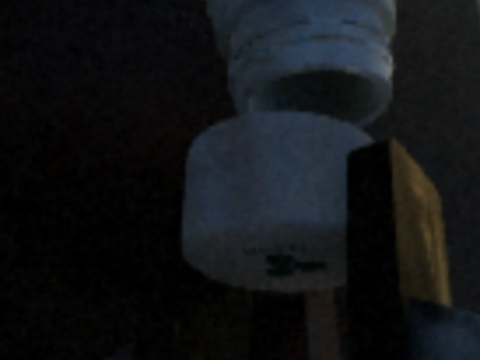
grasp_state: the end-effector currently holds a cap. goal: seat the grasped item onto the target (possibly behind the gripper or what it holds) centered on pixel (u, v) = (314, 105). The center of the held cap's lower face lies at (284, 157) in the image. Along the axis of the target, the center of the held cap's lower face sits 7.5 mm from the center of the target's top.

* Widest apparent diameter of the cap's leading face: 194 px
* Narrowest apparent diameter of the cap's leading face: 92 px
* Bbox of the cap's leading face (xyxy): [188, 106, 381, 199]
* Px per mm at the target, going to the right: 6.4
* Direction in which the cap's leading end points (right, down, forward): [0.01, -0.78, 0.62]
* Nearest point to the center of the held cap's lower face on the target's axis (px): (319, 148)
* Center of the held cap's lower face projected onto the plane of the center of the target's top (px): (281, 115)
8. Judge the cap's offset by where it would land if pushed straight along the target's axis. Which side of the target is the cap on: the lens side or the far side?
the far side
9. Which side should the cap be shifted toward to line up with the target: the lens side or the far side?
the lens side
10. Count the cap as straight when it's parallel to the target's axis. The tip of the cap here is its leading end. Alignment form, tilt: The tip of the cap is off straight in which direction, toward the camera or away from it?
The tip is off straight by 4° away from the camera.
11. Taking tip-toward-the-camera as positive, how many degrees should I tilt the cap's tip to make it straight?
4 degrees
